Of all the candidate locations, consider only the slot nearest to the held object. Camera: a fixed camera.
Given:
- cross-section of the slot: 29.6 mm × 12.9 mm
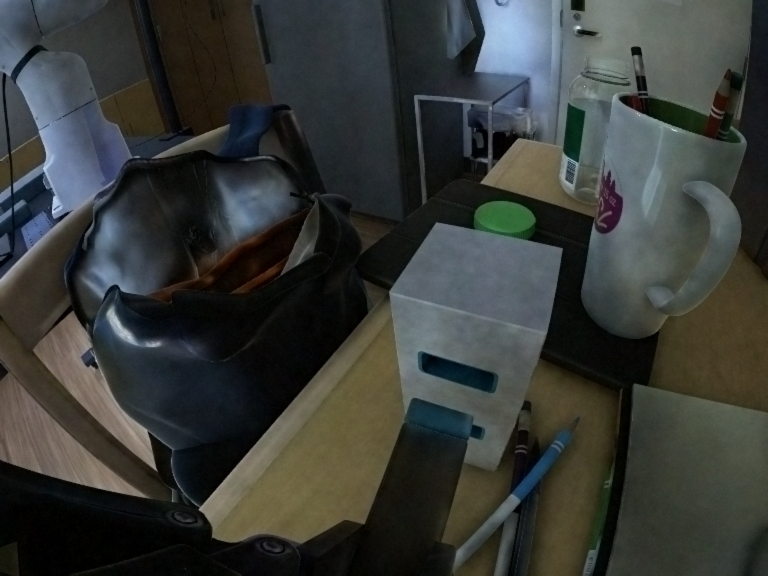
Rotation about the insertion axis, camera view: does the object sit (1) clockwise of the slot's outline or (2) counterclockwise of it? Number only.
1
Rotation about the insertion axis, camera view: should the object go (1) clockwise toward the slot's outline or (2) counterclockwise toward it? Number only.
2
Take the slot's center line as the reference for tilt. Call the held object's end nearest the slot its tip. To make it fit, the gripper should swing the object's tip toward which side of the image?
Right
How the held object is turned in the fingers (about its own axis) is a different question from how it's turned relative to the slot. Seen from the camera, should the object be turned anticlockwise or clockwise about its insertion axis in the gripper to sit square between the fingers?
Anticlockwise
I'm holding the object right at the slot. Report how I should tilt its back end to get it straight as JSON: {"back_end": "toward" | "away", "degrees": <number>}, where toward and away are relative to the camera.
{"back_end": "away", "degrees": 3}
